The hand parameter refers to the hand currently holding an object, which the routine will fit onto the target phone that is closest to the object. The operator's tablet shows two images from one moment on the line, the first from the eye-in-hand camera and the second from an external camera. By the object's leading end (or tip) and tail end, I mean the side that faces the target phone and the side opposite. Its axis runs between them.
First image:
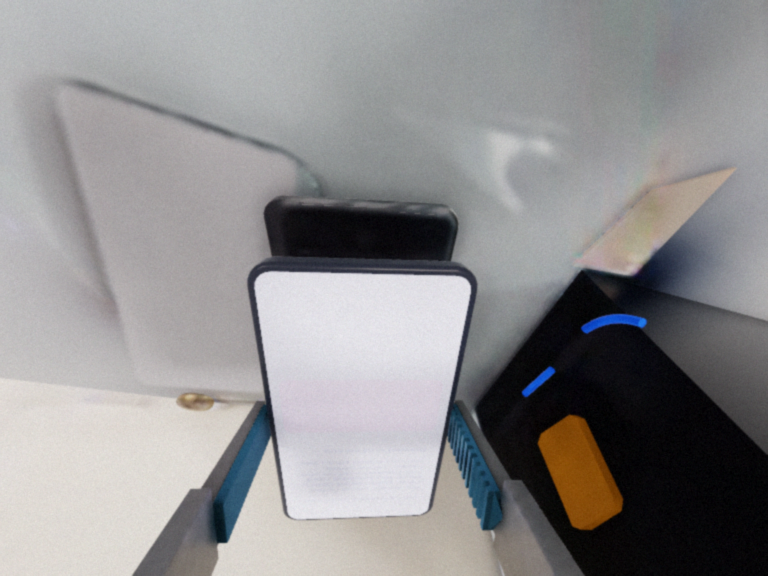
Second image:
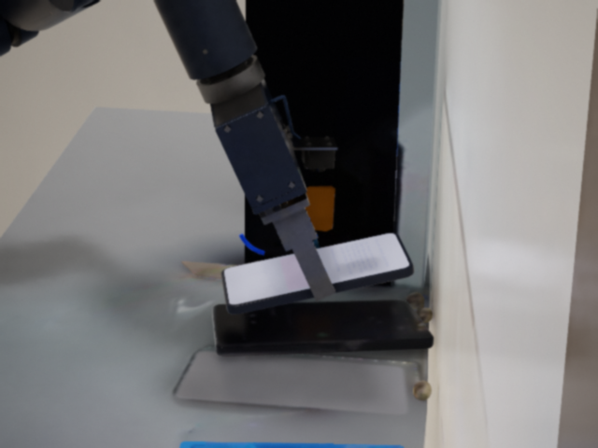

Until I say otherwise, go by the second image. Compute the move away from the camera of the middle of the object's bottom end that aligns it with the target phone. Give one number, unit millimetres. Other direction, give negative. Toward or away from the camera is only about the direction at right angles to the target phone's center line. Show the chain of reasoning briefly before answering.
The second image: leading end at x=316, y=276, target phone at x=320, y=320
The first image: leading end at x=361, y=409, target phone at x=362, y=350
Let g be the gap along the axis, d the offset away from the second image's camera, and s the offset to the right in the second image
s ≈ -4.1 mm
In the second image it looks 36.0 mm out along the axis: 0.91 g + 0.41 d = 36.0
In the first image it looks 0.1 mm across the axis (right is positive): 0.99 d - 0.15 s = 0.1
Solving: g = 39.8 mm, d = -0.5 mm
=> 0.5
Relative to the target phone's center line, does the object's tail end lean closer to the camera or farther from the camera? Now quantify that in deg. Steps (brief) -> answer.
Leading end at x=316, y=276
10 mm back along its center line: x=314, y=265
If it were straight, that would be at x=316, y=265
The difference has a component of 0.1 px closer to the camera
At about 0.47 px/mm, that's 0.1 / 0.47 = 0.2 mm
Its tail end leans asin(0.2 / 10) = 1° that way, so its leading end points farther from the camera
=> 1° closer
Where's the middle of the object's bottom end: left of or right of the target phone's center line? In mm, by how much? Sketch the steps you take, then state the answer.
Leading end at x=316, y=276, target phone at x=320, y=320
Gap along the axis ≈ 39.7 mm
Pushed straight on, it lands at x=315, y=321
Its miss has a component of 5.0 px left
Scale that way ≈ 1.21 px/mm
Offset = 5.0 / 1.21 = 4.1 mm
=> 4.1 mm left
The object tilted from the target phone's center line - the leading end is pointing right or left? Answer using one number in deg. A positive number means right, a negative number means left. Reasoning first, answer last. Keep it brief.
Leading end at x=316, y=276
10 mm back along its center line: x=314, y=265
If it were straight, that would be at x=316, y=265
The difference has a component of 2.5 px left
At about 1.23 px/mm, that's 2.5 / 1.23 = 2.0 mm
Its tail end leans asin(2.0 / 10) = 12° that way, so its leading end points right
=> 12
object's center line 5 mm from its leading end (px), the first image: x=361, y=418
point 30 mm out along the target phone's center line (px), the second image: x=321, y=287
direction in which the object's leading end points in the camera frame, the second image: [0.18, 0.91, 0.37]
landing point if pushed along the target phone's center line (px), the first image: x=362, y=345
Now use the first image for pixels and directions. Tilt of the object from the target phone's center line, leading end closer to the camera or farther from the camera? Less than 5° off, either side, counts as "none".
farther
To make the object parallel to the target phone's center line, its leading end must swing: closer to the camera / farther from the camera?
closer
